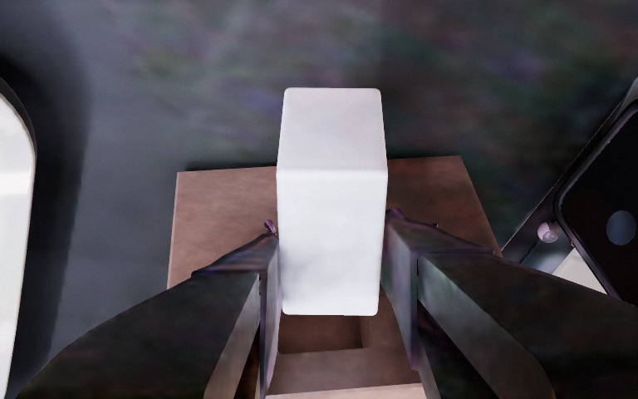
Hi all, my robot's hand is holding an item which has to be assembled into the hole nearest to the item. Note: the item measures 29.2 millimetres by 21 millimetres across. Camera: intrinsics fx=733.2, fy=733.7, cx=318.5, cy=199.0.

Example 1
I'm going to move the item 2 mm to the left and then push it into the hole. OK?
No. Roll the item 6.5° anticlockwise, as seen from its rear end. Then make that move, and push it straight in.
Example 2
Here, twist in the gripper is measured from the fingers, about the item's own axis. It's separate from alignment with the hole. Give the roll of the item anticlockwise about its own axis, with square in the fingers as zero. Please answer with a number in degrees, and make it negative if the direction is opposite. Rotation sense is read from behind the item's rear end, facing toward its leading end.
-4.0
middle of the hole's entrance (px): (319, 299)
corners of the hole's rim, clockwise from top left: (268, 256), (357, 250), (376, 347), (274, 355)
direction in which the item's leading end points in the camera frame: [0.00, 0.77, 0.63]
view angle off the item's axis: 45.4°
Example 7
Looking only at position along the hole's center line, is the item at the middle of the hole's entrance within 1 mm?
no
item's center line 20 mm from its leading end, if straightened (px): (330, 195)
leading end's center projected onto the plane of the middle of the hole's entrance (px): (329, 298)
